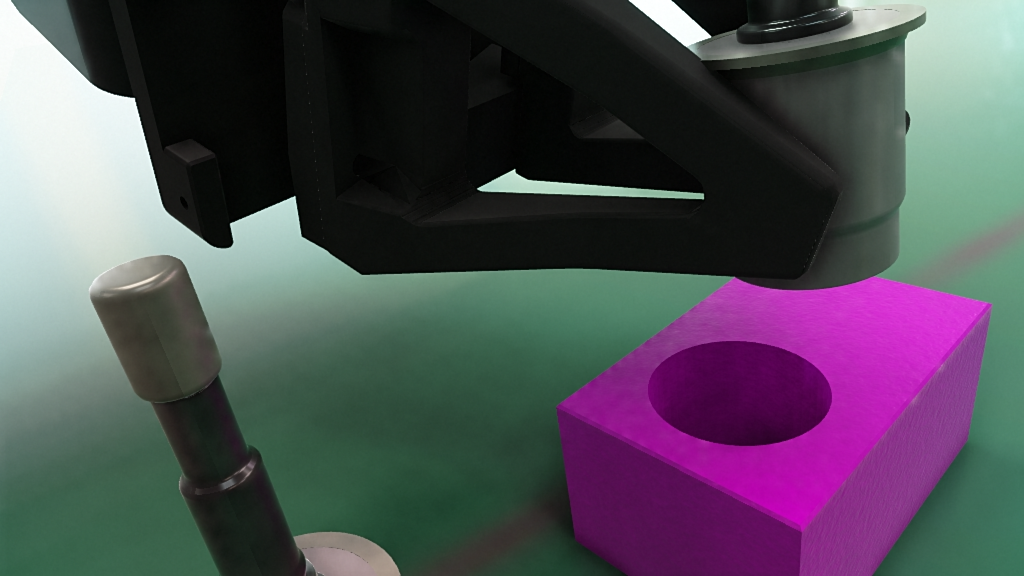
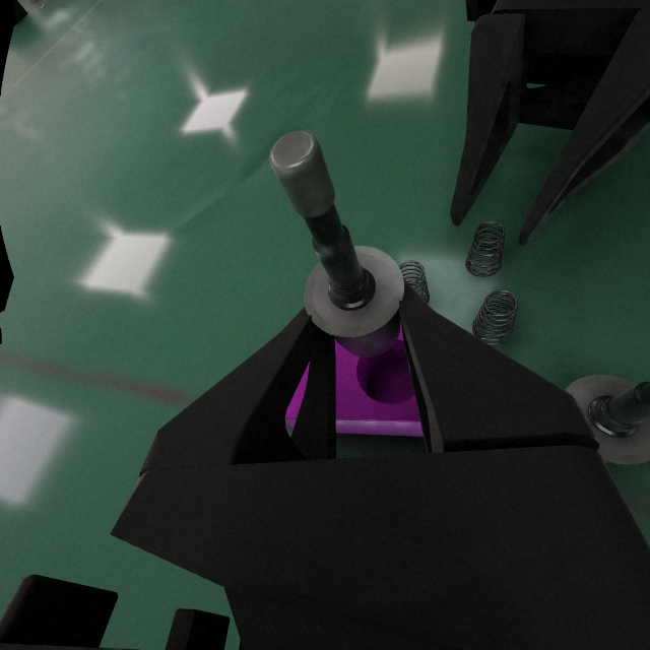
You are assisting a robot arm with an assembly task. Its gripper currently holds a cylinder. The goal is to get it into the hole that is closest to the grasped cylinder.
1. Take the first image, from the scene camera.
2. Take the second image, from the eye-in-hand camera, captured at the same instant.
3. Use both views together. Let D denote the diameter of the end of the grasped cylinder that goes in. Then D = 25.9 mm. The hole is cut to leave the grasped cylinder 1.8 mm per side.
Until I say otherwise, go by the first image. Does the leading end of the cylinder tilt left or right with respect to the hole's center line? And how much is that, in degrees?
5 degrees right
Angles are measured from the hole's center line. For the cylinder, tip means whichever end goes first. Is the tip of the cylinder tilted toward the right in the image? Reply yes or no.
yes
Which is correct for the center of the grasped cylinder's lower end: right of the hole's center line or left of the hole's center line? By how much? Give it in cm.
1.02 cm right
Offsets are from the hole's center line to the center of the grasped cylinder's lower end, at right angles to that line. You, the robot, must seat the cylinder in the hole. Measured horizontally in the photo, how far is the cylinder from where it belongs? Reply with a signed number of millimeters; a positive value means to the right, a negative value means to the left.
+10.2 mm
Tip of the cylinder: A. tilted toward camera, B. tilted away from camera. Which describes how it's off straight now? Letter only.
A
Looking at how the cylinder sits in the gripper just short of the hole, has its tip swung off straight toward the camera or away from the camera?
Its tip has swung 2° toward the camera.
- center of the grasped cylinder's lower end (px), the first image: [807, 255]
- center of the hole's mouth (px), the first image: [736, 387]
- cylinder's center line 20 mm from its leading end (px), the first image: [799, 124]
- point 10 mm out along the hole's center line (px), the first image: [736, 338]
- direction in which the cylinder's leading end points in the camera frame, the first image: [0.22, 0.90, 0.39]
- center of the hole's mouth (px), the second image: [390, 369]
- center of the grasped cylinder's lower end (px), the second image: [368, 327]
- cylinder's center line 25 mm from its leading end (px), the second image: [356, 299]
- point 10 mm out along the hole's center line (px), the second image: [387, 361]
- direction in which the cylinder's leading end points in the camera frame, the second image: [0.26, 0.36, 0.89]
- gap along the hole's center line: 2.47 cm
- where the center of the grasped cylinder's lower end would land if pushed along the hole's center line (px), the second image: [376, 351]
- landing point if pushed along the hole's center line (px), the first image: [801, 388]
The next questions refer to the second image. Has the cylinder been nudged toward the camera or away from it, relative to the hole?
Away from it
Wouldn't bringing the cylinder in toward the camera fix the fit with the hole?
Yes
